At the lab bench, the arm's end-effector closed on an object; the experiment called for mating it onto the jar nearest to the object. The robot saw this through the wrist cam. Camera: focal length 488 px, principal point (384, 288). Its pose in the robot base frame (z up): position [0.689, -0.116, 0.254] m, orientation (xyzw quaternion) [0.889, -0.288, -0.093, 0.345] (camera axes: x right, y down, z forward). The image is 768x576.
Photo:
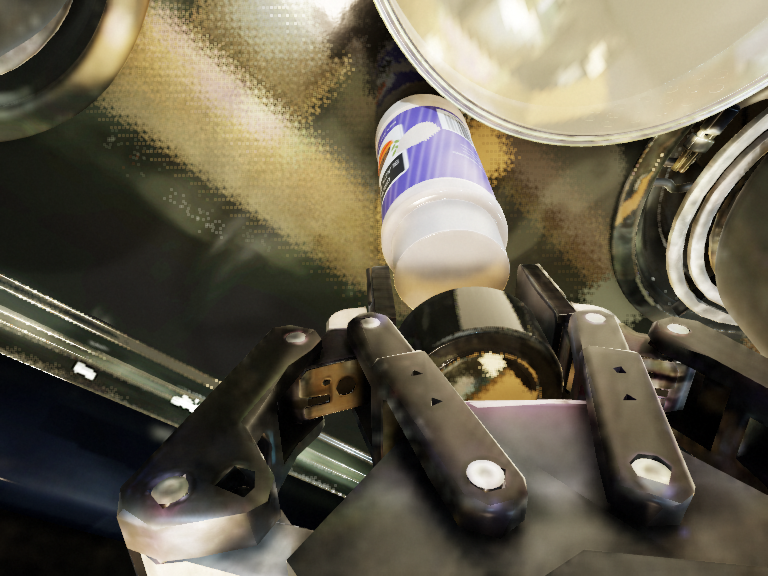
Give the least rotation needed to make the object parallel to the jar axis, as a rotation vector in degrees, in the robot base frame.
[9, -7, 0]
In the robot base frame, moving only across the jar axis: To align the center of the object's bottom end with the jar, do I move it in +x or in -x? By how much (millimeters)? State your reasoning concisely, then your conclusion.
Move right ≈ 0.1 mm, along [0.93, -0.36, 0.00]
Move away from the camera ≈ -6.5 mm, along [-0.36, -0.93, 0.00]
x: 0.1 × 0.93 + -6.5 × -0.36 = 2.4 mm
So: 2.4 mm +x
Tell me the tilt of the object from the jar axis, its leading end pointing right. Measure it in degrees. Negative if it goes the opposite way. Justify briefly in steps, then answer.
Leading end at (466, 349)
20 mm back along its center line: (480, 396)
If it were straight, that would be at (478, 406)
The difference has a component of 4.0 px right
At about 3.81 px/mm, that's 4.0 / 3.81 = 1.0 mm
Its back end leans asin(1.0 / 20) = 3° that way, so its leading end points left
So: -3
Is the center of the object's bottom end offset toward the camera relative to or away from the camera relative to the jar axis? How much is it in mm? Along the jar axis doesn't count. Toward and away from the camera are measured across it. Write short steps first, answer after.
Leading end at (466, 349), jar at (451, 277)
Gap along the axis ≈ 25.6 mm
Pushed straight on, it lands at (454, 292)
Its miss has a component of 14.5 px away from the camera
Scale that way ≈ 2.21 px/mm
Offset = 14.5 / 2.21 = 6.6 mm
So: 6.6 mm away
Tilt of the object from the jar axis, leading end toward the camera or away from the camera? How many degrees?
11° away
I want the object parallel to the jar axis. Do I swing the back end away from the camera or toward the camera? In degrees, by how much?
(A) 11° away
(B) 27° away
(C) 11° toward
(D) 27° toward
A
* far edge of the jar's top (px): (460, 317)
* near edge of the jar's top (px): (442, 231)
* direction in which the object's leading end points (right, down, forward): [-0.04, -0.50, 0.86]
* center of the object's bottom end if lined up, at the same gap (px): (463, 335)
